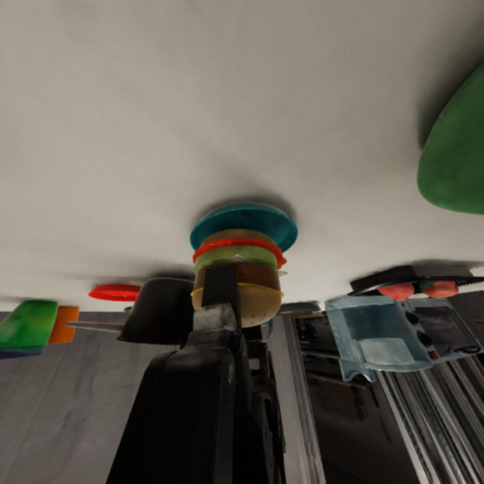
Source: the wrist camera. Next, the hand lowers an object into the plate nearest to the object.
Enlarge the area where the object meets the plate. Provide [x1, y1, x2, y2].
[170, 160, 370, 360]
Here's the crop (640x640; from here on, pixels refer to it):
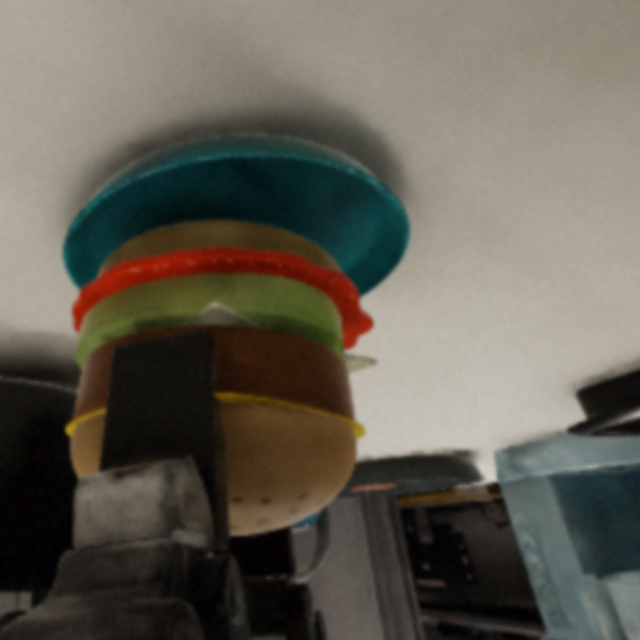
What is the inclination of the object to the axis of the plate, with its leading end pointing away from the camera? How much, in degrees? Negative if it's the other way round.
2
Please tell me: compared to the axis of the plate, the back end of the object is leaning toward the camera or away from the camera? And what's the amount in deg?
Toward, 2°
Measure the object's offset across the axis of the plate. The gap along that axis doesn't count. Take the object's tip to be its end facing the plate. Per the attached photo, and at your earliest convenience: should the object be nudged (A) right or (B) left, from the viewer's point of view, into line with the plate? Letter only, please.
A
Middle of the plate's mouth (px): (238, 269)
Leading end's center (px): (224, 288)
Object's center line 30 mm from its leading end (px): (220, 388)
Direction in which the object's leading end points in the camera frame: [0.02, -0.84, 0.54]
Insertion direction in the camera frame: [-0.07, -0.86, 0.51]
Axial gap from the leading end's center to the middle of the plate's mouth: 5.4 mm
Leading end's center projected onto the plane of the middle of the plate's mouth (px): (223, 272)
